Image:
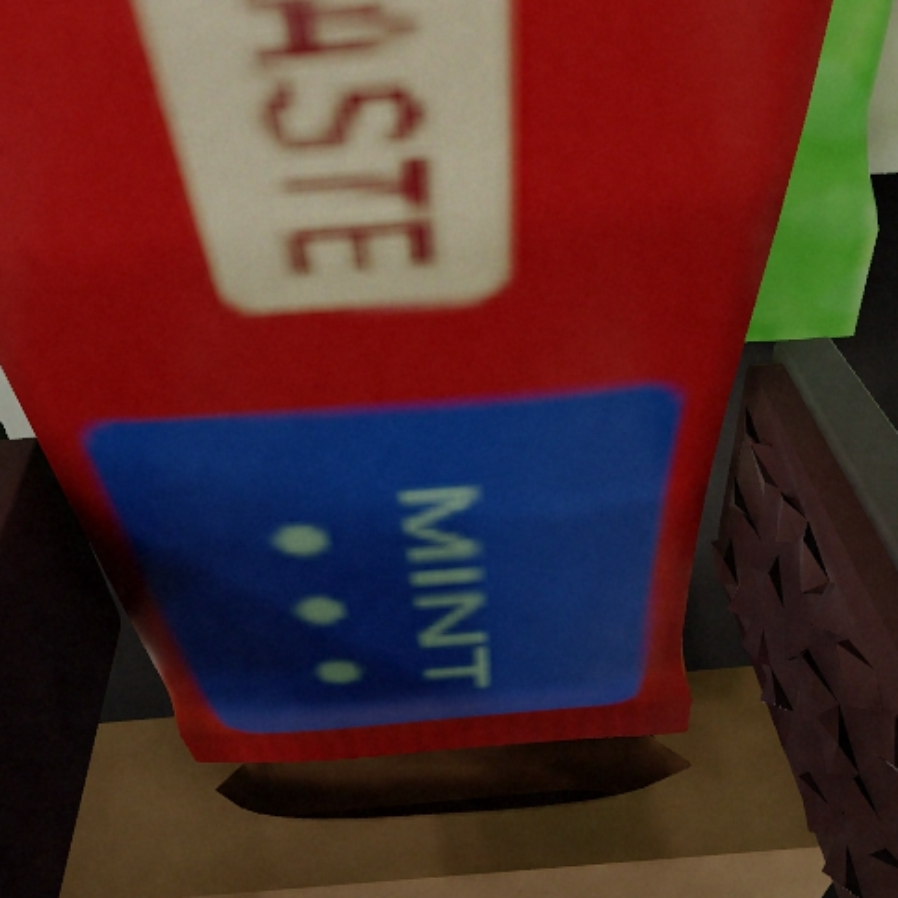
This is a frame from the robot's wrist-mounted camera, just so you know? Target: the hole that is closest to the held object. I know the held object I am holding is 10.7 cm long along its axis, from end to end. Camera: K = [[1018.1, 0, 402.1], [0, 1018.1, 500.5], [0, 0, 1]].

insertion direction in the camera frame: [0.10, 0.62, 0.78]
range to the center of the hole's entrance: 11.3 cm
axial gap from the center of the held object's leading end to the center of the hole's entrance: 11.5 mm

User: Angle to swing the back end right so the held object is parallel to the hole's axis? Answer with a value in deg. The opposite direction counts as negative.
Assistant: 0
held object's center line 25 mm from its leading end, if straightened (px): (416, 609)

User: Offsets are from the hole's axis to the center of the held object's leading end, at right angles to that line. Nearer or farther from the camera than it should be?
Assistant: nearer
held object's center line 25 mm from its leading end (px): (413, 606)
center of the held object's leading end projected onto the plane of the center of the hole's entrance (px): (446, 793)
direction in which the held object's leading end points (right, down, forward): [0.11, 0.63, 0.77]

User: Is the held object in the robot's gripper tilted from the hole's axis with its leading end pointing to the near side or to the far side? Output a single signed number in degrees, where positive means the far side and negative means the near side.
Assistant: -1
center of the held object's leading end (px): (438, 746)
